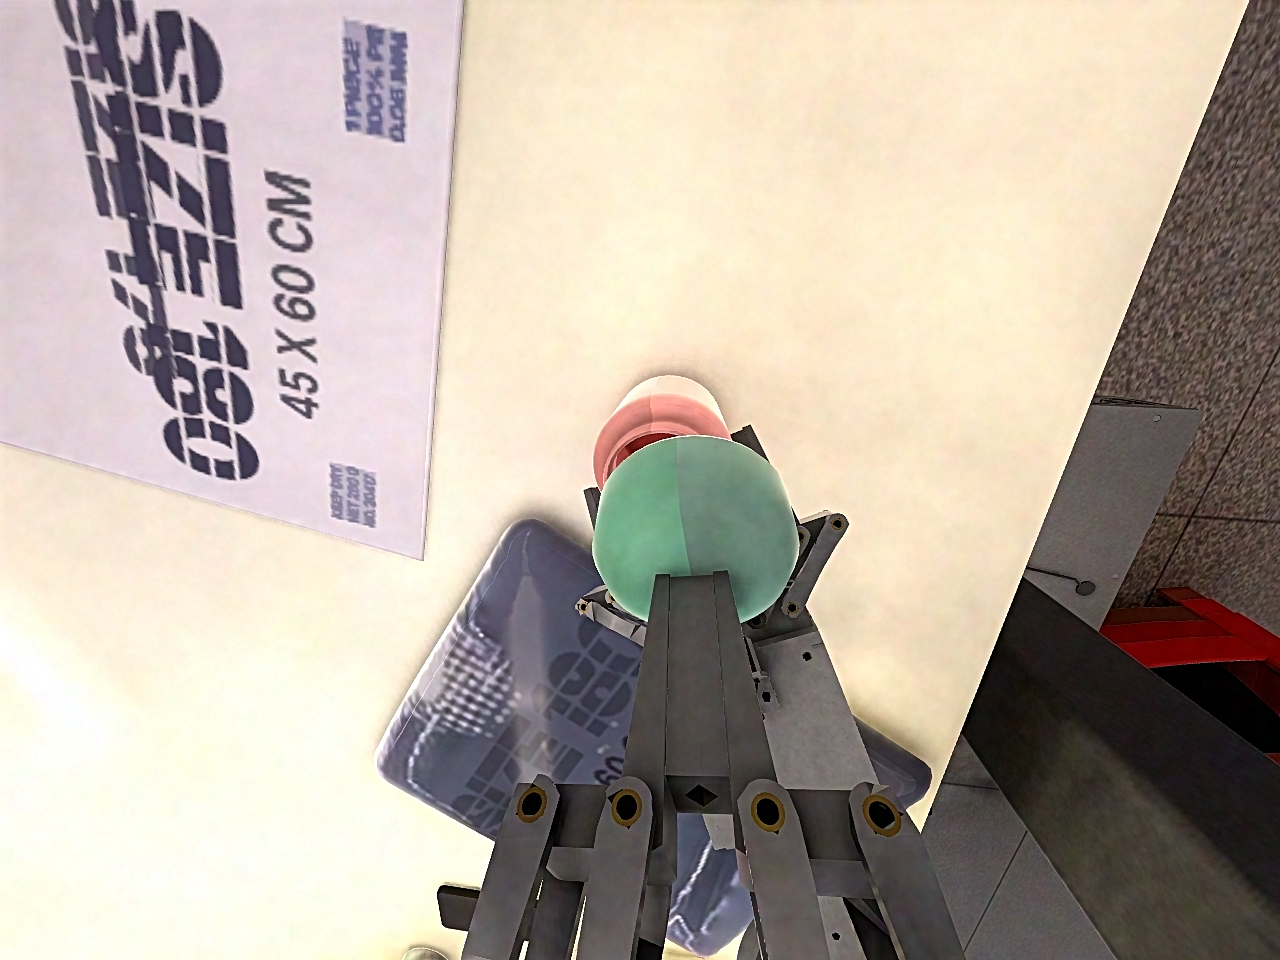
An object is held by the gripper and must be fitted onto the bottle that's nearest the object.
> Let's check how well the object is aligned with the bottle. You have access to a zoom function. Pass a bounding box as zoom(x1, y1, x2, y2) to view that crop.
zoom(510, 370, 860, 720)
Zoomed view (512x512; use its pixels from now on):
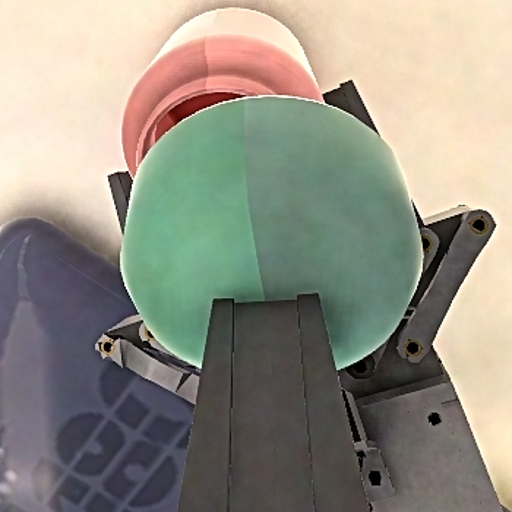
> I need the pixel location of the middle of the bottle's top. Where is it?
[220, 162]
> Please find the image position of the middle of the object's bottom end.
[265, 205]
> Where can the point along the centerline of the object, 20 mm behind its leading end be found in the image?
[267, 256]
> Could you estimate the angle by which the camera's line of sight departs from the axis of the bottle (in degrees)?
20
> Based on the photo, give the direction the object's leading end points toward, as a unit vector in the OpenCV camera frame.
[0.08, -0.57, 0.82]
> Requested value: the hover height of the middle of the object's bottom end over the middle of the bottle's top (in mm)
38
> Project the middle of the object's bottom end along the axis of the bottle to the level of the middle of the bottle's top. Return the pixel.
[263, 159]
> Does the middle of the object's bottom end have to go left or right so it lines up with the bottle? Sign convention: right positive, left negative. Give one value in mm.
-14
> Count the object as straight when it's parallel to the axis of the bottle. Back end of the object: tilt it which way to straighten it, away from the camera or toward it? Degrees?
Toward the camera, 15°
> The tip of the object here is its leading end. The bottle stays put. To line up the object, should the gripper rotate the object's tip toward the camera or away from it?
Rotate the tip 15° away from the camera.
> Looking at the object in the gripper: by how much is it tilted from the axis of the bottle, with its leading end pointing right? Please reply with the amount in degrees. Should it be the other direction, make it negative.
-1
